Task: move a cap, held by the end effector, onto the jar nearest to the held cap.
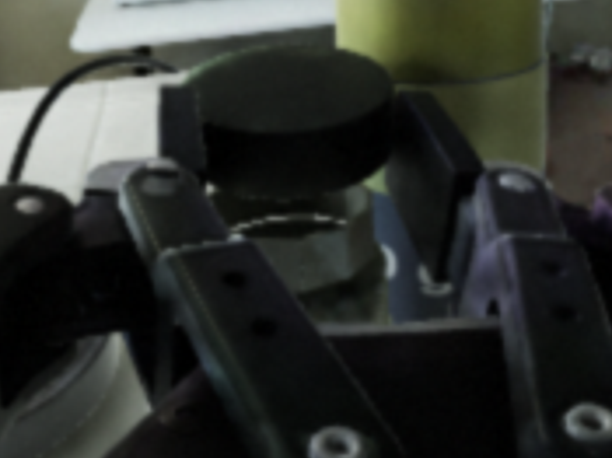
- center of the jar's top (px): (284, 202)
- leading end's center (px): (287, 145)
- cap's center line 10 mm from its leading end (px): (285, 102)
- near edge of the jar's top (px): (287, 242)
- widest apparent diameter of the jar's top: 179 px
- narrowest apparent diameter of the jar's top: 73 px
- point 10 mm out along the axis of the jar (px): (281, 158)
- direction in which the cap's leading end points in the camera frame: [0.11, 0.91, 0.40]
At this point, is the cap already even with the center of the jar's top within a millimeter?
no
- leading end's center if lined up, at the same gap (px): (280, 149)
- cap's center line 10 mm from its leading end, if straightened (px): (284, 99)
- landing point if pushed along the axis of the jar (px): (291, 198)
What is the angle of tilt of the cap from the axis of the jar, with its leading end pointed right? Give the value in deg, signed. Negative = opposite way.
-1
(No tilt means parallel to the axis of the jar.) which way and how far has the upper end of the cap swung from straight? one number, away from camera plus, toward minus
-9°
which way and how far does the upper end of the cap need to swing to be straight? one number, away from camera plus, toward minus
+9°
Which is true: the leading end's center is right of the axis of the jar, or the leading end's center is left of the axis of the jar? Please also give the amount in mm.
right, 2 mm
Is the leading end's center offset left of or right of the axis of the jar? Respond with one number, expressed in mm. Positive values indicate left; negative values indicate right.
-2
